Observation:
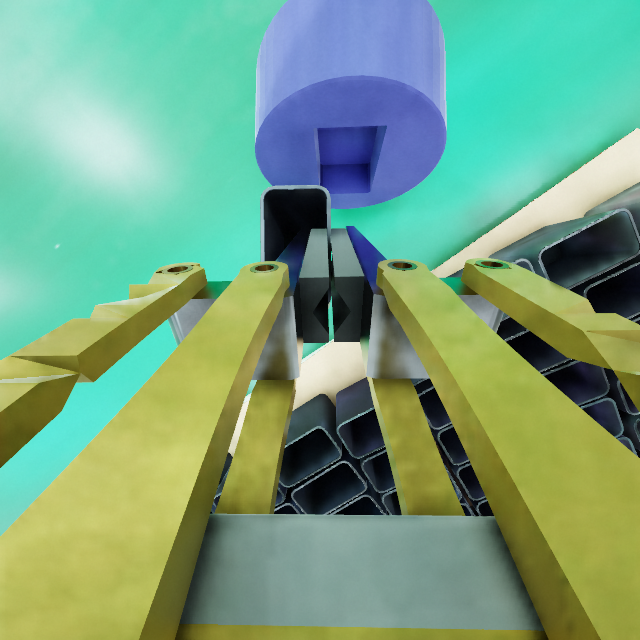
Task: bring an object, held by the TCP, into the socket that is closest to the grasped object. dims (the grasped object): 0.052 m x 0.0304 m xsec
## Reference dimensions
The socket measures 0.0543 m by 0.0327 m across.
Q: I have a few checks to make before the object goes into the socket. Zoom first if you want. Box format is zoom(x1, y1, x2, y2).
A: zoom(90, 0, 470, 380)
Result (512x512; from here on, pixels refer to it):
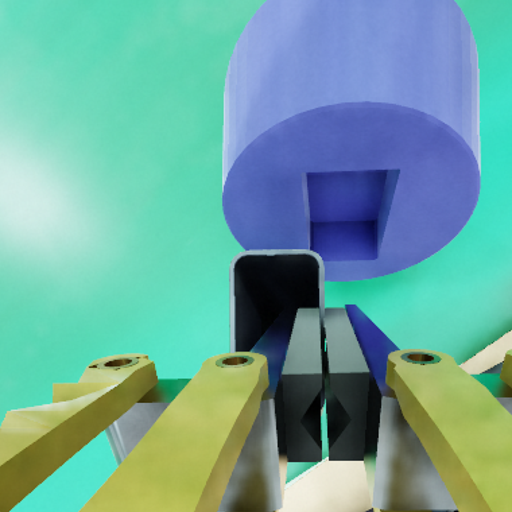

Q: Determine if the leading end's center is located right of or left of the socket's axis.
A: left

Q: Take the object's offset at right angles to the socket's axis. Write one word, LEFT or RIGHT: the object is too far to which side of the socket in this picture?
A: LEFT

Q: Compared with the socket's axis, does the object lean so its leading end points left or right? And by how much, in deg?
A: left, 1°

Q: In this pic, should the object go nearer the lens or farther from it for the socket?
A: Farther

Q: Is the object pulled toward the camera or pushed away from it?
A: pulled

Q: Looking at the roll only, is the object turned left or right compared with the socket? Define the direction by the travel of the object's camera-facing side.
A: right

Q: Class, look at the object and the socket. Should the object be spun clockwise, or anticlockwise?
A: anticlockwise

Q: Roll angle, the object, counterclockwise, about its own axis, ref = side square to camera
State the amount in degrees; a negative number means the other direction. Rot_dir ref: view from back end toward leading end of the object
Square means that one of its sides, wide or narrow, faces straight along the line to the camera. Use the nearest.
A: 5

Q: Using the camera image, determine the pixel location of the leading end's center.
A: (284, 285)

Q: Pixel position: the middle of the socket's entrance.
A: (346, 224)

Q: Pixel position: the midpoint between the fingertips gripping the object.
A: (321, 337)

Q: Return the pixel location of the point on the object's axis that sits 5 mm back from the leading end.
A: (284, 297)

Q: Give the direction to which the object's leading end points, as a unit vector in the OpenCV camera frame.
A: [-0.01, -1.00, 0.02]

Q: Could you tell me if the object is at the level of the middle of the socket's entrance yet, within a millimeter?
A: no

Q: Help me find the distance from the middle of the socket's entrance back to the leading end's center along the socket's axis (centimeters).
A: 2.7 cm

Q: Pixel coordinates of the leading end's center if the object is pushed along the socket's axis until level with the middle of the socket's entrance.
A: (285, 218)

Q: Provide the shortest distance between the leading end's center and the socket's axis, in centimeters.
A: 2.5 cm
